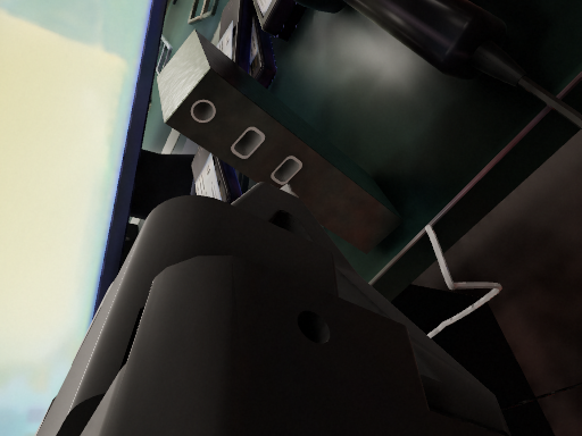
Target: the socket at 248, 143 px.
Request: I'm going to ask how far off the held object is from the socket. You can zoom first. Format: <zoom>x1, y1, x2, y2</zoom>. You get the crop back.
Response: <zoom>200, 110, 320, 230</zoom>
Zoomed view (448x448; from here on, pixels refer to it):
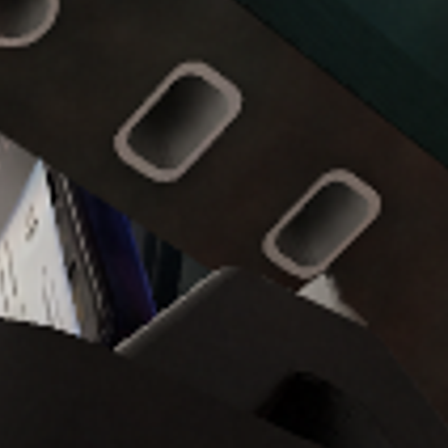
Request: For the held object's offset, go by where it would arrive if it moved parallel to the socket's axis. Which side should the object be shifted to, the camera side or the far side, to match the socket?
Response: The camera side, 6.7 mm.
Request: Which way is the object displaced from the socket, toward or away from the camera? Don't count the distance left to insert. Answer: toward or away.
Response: away
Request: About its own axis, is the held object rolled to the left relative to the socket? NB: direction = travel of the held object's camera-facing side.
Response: No
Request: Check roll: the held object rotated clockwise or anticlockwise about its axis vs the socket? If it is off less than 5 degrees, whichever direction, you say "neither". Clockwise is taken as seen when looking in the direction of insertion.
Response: Clockwise
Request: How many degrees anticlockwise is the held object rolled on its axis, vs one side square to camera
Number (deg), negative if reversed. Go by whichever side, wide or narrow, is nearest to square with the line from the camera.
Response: +23
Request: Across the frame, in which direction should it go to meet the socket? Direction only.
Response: left
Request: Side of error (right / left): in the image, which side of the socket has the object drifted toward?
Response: Right
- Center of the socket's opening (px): (178, 122)
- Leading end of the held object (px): (301, 295)
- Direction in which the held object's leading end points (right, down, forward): [-0.21, -0.67, 0.71]
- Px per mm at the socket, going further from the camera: 9.4
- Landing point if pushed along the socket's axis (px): (239, 162)
